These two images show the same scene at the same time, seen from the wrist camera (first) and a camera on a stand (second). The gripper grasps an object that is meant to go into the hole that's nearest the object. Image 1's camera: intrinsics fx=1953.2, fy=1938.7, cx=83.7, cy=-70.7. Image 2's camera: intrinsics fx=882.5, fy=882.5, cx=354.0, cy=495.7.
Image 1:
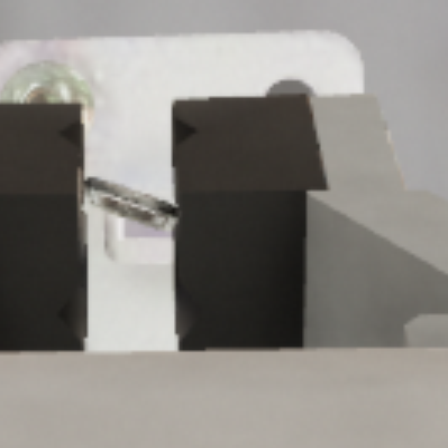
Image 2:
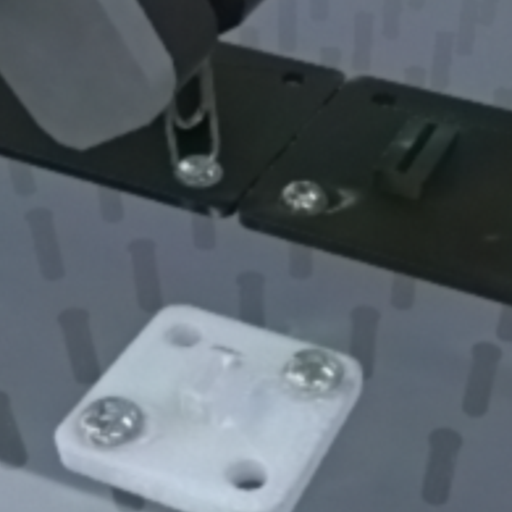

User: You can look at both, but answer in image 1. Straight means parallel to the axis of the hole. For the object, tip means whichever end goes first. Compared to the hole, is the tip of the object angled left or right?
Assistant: Left.
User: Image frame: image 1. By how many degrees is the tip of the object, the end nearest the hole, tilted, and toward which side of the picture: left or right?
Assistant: 5° to the left
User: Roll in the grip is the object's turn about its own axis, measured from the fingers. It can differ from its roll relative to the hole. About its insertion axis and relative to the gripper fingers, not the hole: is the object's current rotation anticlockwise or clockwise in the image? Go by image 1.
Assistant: clockwise
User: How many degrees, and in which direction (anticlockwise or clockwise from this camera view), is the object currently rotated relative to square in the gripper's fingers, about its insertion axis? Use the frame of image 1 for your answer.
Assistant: 21°, clockwise
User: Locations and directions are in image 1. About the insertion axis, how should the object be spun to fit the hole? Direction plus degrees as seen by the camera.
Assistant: CCW 21°
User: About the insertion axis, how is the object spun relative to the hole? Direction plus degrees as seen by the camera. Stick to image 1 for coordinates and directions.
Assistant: CW 21°
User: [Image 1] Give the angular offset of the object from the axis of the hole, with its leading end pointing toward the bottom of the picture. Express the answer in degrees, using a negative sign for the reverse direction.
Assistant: +1
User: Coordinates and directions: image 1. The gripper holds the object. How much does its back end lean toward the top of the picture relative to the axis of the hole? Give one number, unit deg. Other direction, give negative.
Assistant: +1
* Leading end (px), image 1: [128, 213]
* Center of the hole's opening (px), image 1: [166, 226]
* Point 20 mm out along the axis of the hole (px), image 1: [149, 222]
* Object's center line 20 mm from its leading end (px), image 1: [127, 203]
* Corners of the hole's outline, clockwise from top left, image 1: [117, 216], [214, 214], [215, 237], [117, 239]
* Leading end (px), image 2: [199, 177]
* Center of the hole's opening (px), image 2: [213, 371]
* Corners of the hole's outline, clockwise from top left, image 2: [221, 351], [233, 355], [205, 393], [193, 388]
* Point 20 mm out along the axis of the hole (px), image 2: [204, 270]
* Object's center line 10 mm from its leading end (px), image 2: [189, 108]
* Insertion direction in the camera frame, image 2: [-0.05, 0.63, 0.78]
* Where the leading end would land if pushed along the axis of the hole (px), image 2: [217, 370]
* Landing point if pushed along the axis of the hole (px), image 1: [161, 222]
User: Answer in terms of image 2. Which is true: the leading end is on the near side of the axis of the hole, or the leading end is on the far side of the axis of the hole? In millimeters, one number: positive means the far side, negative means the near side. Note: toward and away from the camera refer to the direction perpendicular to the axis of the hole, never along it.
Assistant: +0.2
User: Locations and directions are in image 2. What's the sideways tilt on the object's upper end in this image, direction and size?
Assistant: Left, 2°
